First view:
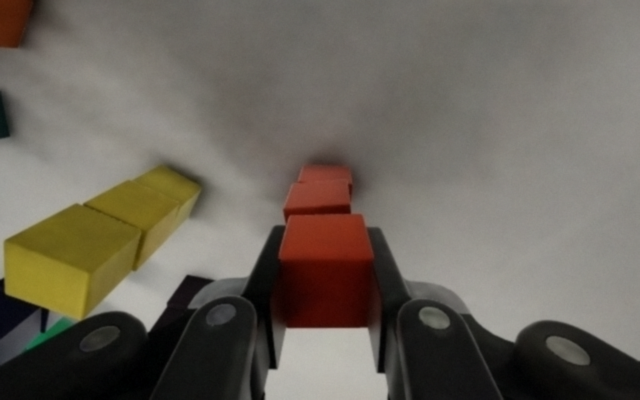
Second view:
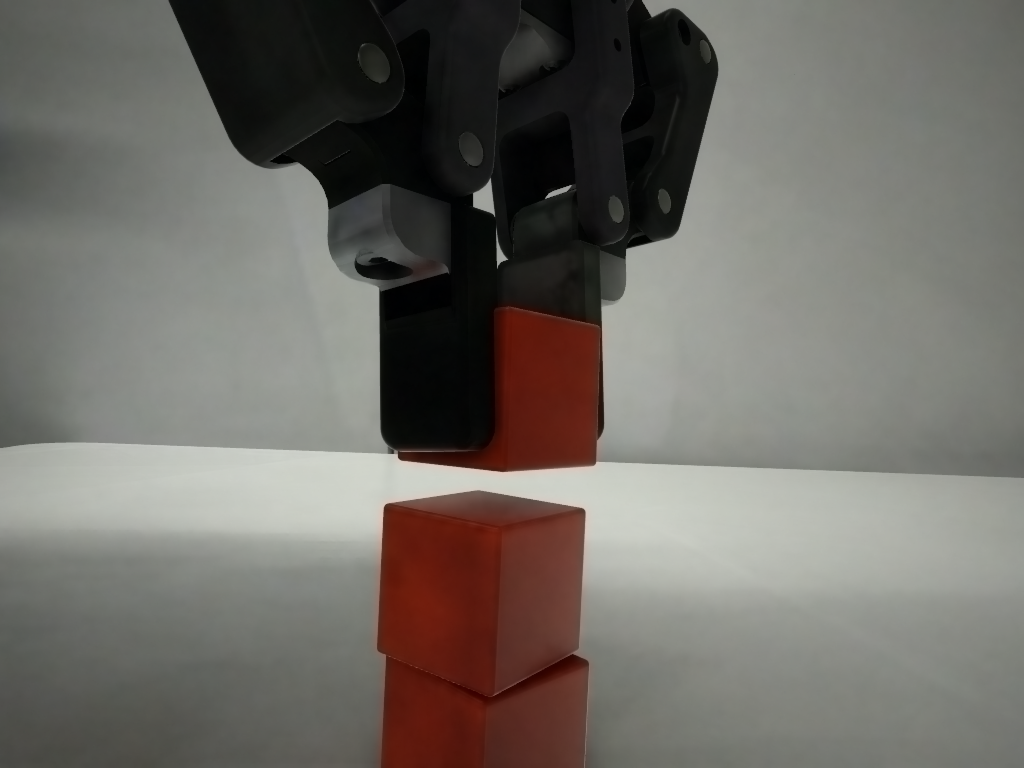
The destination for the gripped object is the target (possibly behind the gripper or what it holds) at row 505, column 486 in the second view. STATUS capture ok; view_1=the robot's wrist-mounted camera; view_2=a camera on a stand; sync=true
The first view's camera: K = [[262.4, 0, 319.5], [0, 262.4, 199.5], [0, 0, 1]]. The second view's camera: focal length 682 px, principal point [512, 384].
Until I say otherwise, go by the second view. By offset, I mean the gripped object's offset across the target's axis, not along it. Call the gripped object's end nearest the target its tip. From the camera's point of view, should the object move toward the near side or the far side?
Toward the near side.
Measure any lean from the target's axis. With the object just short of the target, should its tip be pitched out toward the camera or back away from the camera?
Back away from the camera
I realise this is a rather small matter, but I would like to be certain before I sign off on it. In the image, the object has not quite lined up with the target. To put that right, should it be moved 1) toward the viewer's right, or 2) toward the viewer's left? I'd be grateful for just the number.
2
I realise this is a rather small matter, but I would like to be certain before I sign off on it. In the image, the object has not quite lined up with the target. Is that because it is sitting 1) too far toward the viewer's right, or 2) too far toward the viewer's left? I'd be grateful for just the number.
1
